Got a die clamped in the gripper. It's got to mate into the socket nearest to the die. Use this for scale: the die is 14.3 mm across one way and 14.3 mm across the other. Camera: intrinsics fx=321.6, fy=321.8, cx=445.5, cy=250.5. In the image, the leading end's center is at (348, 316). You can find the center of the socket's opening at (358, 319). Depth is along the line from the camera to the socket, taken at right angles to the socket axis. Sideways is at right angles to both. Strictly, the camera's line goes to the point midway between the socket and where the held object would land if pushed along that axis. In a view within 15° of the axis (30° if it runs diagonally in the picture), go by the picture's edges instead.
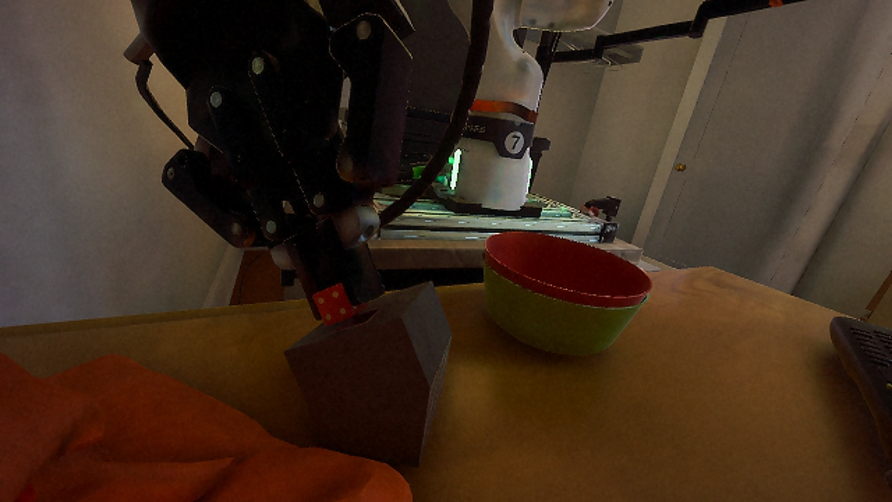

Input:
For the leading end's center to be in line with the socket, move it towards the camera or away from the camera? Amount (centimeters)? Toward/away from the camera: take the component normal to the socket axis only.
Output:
Unclear from this view: somewhere between 0.70 cm towards and 0.50 cm away. I'd look again from closer, or from another side.
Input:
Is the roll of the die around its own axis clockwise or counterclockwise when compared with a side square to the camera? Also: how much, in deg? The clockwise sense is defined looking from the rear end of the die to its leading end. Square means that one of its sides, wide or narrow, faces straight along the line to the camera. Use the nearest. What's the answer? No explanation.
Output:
34° clockwise
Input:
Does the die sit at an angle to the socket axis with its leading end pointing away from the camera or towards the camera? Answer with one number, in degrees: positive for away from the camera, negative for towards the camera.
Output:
-6
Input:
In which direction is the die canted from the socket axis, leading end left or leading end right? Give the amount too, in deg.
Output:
1° right
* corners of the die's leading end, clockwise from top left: (325, 327), (343, 316), (369, 305), (353, 316)
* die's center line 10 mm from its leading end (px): (339, 294)
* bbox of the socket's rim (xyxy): [334, 308, 380, 331]
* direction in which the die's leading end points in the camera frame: [0.39, 0.92, 0.03]
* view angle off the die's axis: 85°
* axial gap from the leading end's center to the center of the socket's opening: 0.26 cm
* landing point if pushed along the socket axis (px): (350, 321)
